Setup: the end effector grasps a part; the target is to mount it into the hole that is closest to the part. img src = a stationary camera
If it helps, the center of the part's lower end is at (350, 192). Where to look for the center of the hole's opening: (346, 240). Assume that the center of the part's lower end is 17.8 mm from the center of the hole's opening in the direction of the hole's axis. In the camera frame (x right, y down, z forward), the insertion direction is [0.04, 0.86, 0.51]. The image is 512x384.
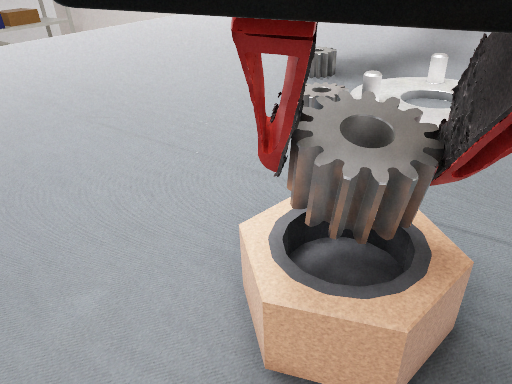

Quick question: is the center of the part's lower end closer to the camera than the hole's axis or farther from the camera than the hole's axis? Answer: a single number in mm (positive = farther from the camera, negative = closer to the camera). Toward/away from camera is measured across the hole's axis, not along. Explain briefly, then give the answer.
Lower end at (350, 192), hole at (346, 240)
Gap along the axis ≈ 17.8 mm
Pushed straight in, it lands at (346, 235)
Its miss has a component of 4.7 px farther from the camera
Scale that way ≈ 1.72 px/mm
Offset = 4.7 / 1.72 = 2.7 mm
So: 2.7

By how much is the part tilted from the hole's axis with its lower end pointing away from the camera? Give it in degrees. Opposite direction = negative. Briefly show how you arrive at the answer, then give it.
If it were straight, the part would be seen about 60° from end-on
It's seen about 45° from end-on
Its rear end leans 60 - 45 = 15° closer to the camera, so its lower end points farther from the camera
So: 15

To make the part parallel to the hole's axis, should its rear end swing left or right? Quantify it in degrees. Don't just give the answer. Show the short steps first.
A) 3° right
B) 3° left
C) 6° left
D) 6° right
Lower end at (350, 192)
20 mm back along its center line: (363, 145)
If it were straight, that would be at (356, 136)
The difference has a component of 7.7 px right
At about 3.44 px/mm, that's 7.7 / 3.44 = 2.2 mm
Its rear end leans asin(2.2 / 20) = 6° that way, so its lower end points left
So: C

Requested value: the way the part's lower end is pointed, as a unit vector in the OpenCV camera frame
[-0.01, 0.69, 0.73]

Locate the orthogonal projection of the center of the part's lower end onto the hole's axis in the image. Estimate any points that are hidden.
(351, 196)

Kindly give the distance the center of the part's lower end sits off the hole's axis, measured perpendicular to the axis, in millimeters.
2.8
